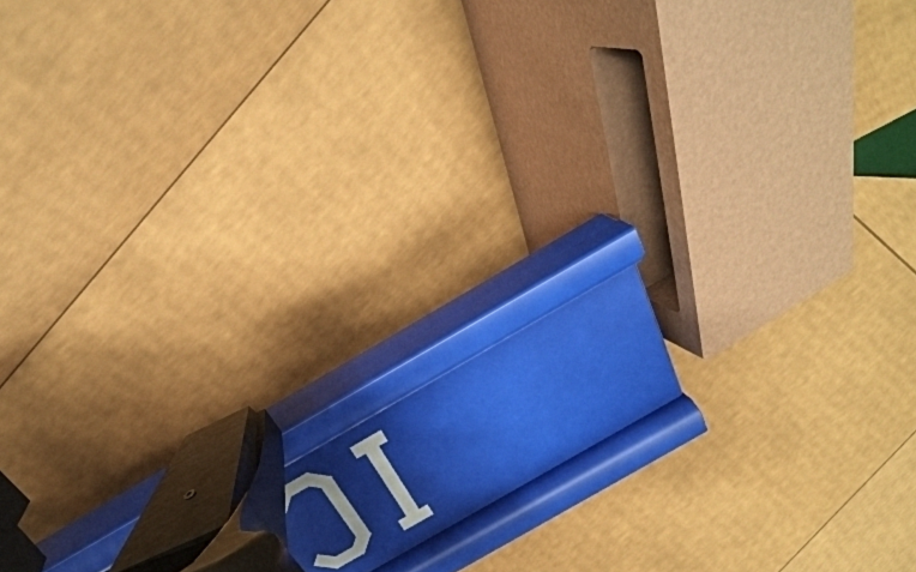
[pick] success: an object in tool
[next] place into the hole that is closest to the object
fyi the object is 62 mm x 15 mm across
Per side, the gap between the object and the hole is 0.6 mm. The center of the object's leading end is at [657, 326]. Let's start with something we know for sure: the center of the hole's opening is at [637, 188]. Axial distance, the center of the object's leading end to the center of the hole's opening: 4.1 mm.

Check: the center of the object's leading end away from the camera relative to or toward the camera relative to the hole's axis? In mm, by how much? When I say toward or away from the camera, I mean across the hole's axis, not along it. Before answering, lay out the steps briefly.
Leading end at [657, 326], hole at [637, 188]
Gap along the axis ≈ 4.1 mm
Pushed straight in, it lands at [671, 317]
Its miss has a component of 40.2 px away from the camera
Scale that way ≈ 2.39 px/mm
Offset = 40.2 / 2.39 = 16.8 mm
Answer: 16.8 mm away
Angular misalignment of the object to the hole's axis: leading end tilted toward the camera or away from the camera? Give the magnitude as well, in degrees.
11 degrees toward
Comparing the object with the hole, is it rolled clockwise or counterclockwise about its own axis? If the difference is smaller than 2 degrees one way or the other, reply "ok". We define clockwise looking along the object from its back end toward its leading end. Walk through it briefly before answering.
Across its leading end, its midline runs from [618, 217] to [691, 419]
Matched to the hole, that would run from [625, 221] to [684, 413]
So it's rolled about 6° counterclockwise
Answer: Counterclockwise
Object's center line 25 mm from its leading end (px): [567, 377]
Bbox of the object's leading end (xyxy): [602, 210, 709, 433]
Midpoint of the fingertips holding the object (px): [315, 516]
